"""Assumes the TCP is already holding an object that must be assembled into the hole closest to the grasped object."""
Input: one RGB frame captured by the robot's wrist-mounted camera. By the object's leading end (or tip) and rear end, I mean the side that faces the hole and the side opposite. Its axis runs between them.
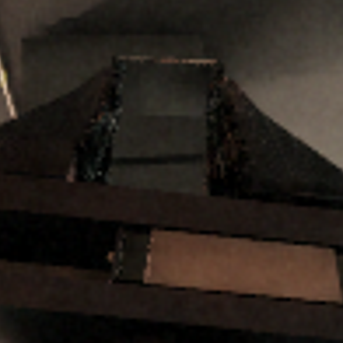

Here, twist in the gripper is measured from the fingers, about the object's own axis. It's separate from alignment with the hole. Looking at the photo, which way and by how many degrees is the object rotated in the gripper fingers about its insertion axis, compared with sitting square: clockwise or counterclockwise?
counterclockwise, 7°
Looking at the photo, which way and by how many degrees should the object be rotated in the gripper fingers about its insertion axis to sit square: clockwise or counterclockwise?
clockwise, 7°
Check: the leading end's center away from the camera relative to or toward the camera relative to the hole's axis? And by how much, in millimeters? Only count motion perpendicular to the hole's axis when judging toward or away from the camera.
0 mm
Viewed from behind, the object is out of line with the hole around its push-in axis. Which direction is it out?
Clockwise
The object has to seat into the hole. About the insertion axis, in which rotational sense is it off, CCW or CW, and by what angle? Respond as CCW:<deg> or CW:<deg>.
CW:5
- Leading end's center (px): [163, 114]
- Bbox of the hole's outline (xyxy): [105, 153, 211, 167]
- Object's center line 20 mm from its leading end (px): [170, 59]
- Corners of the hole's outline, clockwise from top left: [105, 158], [209, 153], [211, 161], [106, 167]
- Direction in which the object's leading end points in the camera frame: [-0.11, 0.78, 0.62]
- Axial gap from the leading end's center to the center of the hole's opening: 19 mm
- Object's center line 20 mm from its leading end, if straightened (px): [170, 59]
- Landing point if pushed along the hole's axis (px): [157, 160]
